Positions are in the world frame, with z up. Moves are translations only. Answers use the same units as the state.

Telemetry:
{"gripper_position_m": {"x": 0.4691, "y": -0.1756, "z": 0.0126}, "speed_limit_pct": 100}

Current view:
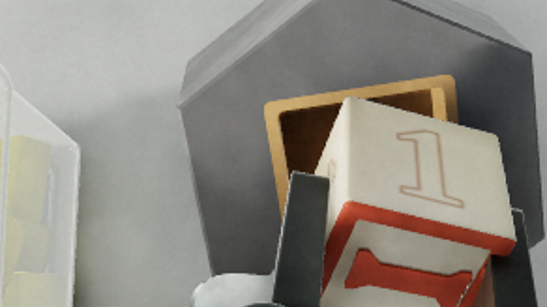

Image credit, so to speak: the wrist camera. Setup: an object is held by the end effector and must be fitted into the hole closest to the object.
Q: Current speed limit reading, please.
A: 100%
